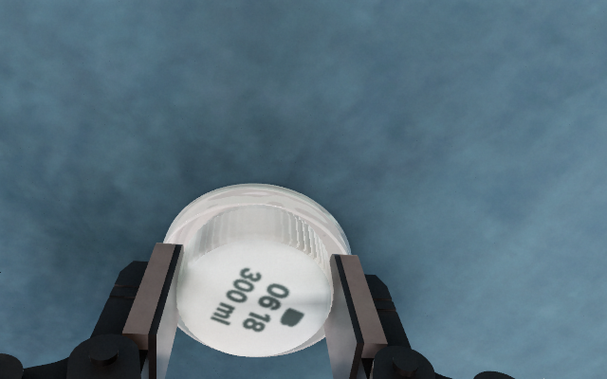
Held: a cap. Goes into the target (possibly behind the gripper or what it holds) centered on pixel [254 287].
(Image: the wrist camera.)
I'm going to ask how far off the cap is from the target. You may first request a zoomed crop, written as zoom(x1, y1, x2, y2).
zoom(80, 10, 440, 370)
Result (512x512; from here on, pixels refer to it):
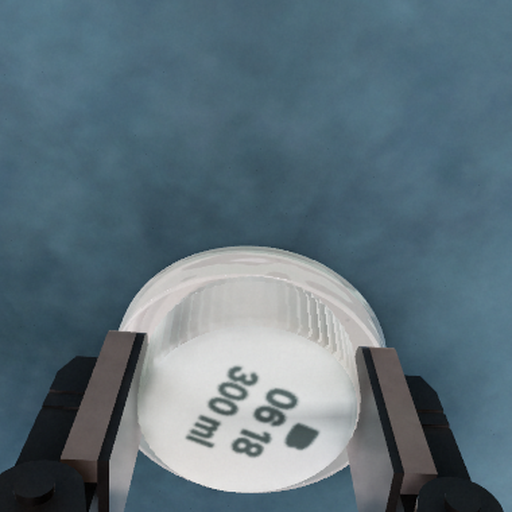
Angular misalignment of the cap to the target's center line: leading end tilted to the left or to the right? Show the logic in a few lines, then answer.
Leading end at [251, 358]
10 mm back along its center line: [250, 390]
If it were straight, that would be at [246, 391]
The difference has a component of 3.8 px to the right
At about 5.32 px/mm, that's 3.8 / 5.32 = 0.7 mm
Its tail end leans asin(0.7 / 10) = 4° that way, so its leading end points to the left
Answer: left
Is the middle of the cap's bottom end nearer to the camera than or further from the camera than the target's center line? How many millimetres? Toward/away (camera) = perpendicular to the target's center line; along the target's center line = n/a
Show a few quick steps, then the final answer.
Leading end at [251, 358], target at [248, 394]
Gap along the axis ≈ 2.4 mm
Pushed straight in, it lands at [252, 350]
Its miss has a component of 43.3 px nearer to the camera
Scale that way ≈ 3.75 px/mm
Offset = 43.3 / 3.75 = 11.5 mm
Answer: 11.5 mm nearer
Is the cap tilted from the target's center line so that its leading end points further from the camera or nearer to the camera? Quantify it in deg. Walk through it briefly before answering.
If it were straight, the cap would be seen about 39° from end-on
It's seen about 37° from end-on
Its tail end leans 39 - 37 = 2° nearer to the camera, so its leading end points further from the camera
Answer: 2° further
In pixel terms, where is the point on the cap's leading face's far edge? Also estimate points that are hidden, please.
[241, 431]
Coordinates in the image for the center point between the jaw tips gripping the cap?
[250, 395]
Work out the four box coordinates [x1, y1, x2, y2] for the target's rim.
[110, 278, 384, 489]
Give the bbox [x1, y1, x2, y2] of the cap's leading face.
[152, 274, 347, 431]
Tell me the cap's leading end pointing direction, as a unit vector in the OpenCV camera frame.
[-0.07, -0.49, 0.87]
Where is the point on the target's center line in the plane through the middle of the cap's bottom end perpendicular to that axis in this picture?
[247, 401]
